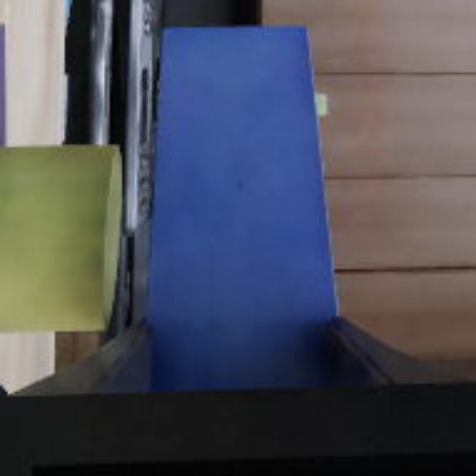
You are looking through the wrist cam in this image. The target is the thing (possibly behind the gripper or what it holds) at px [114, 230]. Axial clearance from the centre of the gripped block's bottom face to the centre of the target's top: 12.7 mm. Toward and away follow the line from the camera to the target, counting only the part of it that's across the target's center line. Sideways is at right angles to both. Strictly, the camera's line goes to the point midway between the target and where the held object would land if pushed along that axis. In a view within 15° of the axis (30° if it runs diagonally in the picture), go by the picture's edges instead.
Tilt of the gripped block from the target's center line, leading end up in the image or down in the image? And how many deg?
0.0 degrees
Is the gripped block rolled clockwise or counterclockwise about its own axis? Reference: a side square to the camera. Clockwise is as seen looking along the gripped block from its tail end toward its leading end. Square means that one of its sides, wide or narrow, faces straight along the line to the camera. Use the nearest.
Clockwise
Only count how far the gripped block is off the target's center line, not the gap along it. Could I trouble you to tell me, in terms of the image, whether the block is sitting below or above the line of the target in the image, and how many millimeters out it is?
Below, 1.5 mm
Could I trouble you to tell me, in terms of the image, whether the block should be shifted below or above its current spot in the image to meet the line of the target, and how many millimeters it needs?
Above, 1.5 mm
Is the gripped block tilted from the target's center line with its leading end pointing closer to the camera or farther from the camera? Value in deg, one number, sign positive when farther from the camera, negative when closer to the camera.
3.0
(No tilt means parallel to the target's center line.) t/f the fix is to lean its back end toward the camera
false
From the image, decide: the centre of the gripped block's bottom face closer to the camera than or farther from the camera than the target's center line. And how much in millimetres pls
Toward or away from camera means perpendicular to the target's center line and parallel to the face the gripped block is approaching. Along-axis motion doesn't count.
Can't tell exactly from this view: somewhere between 10.0 mm closer and 15.0 mm farther. A closer look or another angle would help.
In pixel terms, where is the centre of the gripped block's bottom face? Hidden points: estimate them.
(166, 236)
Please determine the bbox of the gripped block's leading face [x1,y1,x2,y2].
[137, 23, 181, 448]
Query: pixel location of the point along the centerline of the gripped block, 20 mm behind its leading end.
(245, 234)
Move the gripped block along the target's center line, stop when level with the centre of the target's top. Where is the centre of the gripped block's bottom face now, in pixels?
(115, 238)
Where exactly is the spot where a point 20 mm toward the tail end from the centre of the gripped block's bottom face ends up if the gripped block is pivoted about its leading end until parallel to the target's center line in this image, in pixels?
(245, 234)
